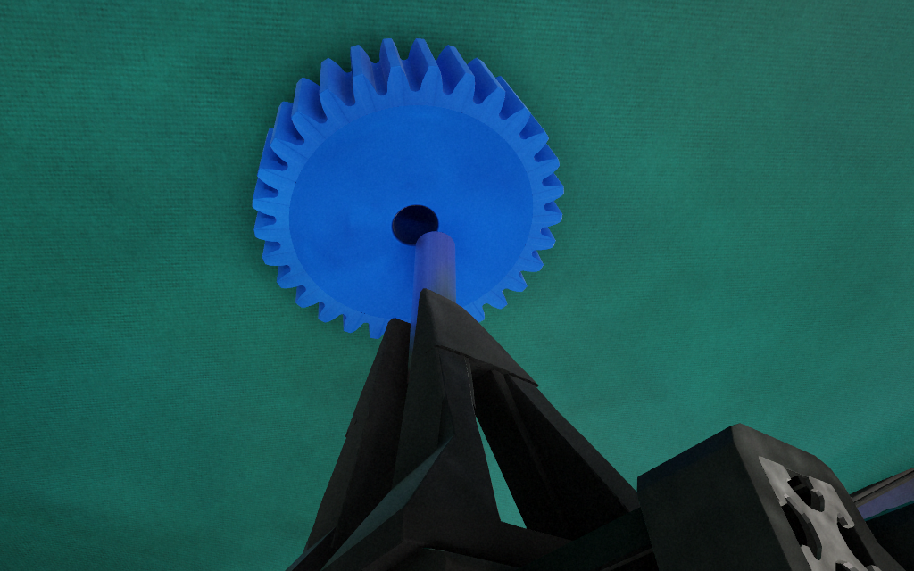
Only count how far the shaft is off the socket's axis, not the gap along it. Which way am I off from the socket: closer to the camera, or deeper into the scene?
Deeper into the scene.
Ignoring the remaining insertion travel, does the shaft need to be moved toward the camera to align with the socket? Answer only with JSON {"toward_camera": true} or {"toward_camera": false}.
{"toward_camera": true}
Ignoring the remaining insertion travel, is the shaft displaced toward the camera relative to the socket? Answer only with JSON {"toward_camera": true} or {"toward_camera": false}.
{"toward_camera": false}
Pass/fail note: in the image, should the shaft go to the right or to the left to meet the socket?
To the left
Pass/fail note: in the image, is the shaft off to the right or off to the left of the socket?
Off to the right
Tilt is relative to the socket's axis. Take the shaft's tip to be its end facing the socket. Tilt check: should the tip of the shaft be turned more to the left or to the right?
left
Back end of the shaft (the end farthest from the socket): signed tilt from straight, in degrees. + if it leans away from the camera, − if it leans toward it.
5°
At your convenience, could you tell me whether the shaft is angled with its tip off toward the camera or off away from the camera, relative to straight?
Toward
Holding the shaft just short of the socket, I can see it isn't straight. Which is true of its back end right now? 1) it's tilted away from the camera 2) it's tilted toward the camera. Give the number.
1
